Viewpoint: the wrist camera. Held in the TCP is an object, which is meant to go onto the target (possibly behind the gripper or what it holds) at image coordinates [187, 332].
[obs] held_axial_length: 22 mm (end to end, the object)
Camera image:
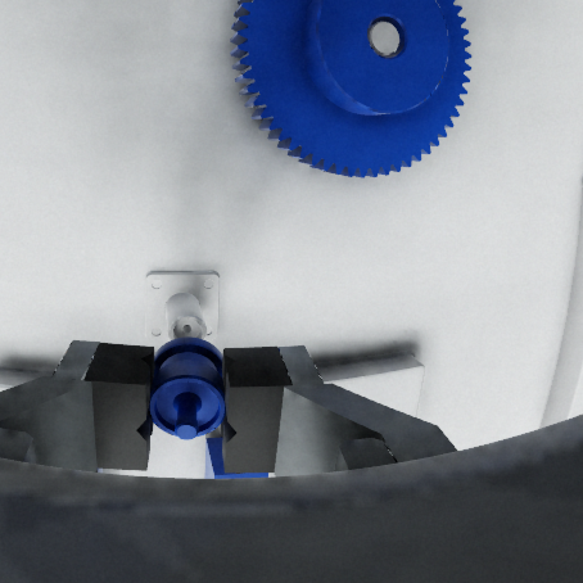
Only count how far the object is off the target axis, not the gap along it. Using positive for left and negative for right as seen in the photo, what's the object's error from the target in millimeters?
+1 mm

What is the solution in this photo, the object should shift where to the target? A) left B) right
B

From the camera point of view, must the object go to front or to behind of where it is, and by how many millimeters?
To front, 3 mm

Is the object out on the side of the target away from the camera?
Yes

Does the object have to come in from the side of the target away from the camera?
Yes

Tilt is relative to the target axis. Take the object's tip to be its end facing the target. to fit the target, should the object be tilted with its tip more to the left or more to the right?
left

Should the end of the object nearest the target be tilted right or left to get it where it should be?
left

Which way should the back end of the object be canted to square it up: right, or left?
It should be canted right.
